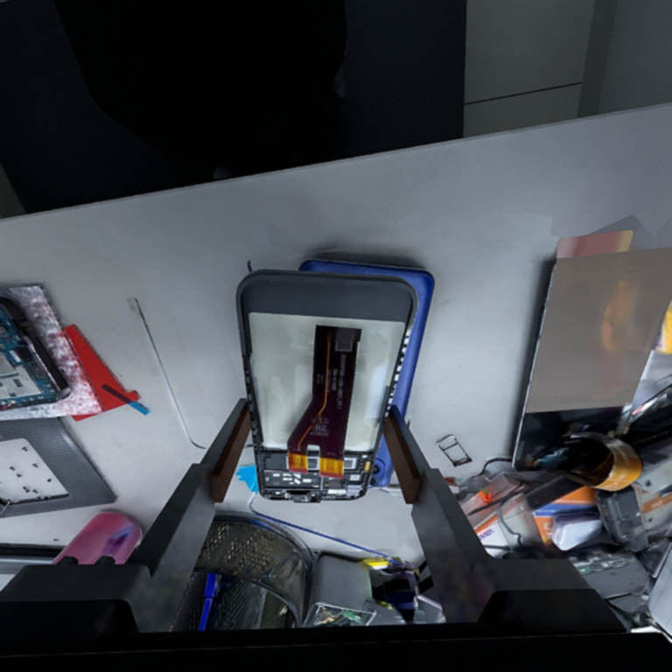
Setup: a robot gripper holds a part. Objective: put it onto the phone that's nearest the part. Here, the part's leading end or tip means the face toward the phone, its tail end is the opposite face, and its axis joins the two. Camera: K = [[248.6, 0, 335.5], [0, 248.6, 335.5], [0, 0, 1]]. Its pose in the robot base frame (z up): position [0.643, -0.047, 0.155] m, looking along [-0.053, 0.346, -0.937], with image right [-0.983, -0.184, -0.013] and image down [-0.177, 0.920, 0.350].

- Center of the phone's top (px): (351, 396)
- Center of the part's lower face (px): (319, 412)
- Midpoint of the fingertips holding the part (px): (319, 414)
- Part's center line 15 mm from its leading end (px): (318, 435)
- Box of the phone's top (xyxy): [290, 260, 438, 490]
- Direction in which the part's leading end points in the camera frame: [-0.03, -0.51, 0.86]
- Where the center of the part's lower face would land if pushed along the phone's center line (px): (321, 394)
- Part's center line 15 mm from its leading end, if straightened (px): (316, 431)
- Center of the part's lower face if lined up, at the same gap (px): (353, 414)

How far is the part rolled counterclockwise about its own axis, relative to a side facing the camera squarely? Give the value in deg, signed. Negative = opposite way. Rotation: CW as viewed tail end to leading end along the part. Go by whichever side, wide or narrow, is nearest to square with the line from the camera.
-2

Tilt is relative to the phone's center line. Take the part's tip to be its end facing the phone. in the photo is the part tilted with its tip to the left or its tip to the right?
left

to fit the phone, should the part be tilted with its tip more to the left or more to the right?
right

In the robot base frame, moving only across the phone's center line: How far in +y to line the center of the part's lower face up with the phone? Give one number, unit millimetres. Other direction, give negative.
-3

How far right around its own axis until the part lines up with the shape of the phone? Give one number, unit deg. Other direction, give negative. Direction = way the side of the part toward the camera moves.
0

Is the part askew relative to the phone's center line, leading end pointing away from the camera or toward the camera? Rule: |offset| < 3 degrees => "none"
Toward

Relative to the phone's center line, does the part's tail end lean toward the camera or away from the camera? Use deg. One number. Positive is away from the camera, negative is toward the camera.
10

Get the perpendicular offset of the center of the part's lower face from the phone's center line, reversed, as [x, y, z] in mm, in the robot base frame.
[-19.4, -2.5, 0.0]

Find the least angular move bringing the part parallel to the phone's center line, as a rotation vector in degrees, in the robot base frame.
[9, 4, 0]
